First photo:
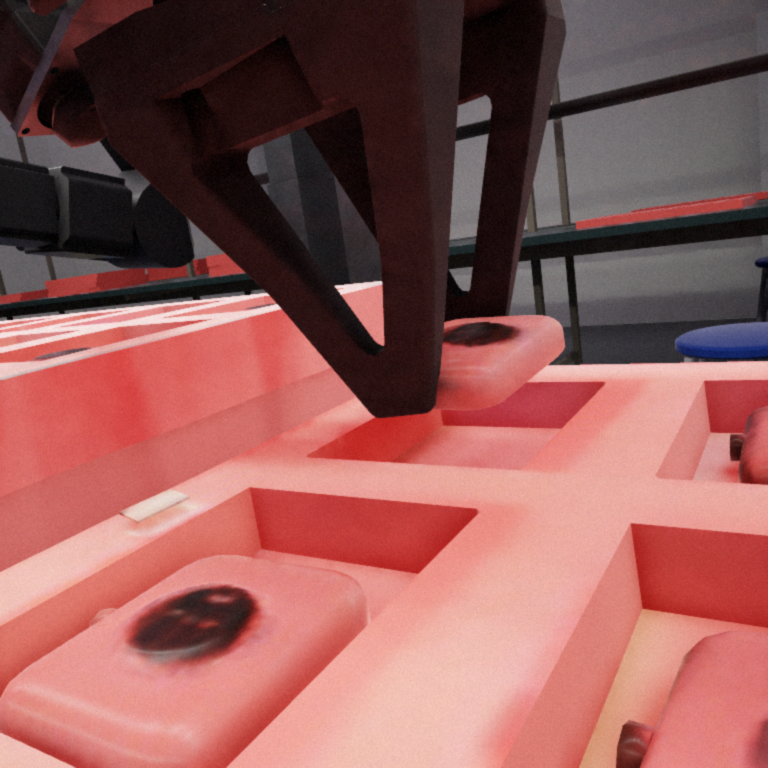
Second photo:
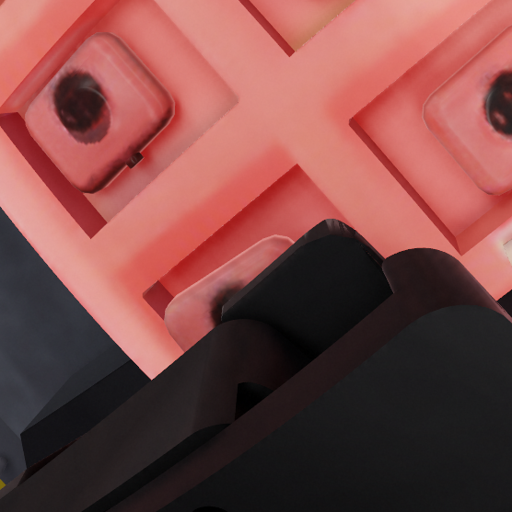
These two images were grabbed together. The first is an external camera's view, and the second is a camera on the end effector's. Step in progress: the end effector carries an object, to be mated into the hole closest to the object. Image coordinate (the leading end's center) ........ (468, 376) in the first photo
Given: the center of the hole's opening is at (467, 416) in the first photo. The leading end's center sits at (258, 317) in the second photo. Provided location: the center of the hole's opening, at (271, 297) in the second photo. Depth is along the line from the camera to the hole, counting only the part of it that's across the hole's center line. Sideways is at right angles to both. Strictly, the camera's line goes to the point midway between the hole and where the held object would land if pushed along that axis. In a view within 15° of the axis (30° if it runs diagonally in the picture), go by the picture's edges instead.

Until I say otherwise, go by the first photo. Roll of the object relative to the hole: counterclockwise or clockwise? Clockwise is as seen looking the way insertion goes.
clockwise

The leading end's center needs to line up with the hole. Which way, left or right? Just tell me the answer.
left

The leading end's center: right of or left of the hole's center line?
right

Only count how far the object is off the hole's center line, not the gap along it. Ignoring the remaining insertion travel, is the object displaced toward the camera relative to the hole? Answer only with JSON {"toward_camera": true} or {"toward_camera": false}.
{"toward_camera": false}

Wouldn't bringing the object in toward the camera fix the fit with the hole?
Yes

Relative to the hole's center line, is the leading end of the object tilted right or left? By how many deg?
3 degrees right

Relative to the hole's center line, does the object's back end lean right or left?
left

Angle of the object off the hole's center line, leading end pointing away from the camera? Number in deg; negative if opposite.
5

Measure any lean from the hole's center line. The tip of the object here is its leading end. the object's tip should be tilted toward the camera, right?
yes
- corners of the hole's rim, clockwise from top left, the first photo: (302, 457), (435, 383), (608, 381), (521, 470)
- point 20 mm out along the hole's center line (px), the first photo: (457, 330)
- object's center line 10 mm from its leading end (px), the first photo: (460, 334)
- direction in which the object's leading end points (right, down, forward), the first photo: [0.21, 0.94, 0.29]
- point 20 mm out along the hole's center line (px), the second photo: (258, 330)
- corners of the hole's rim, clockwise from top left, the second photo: (139, 294), (296, 162), (413, 293), (250, 407)
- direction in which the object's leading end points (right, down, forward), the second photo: [-0.01, -0.07, 1.00]
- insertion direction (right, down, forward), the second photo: [0.08, -0.13, 0.99]
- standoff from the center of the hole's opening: 8.7 mm
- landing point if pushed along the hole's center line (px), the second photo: (263, 303)
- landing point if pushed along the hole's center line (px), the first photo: (472, 412)
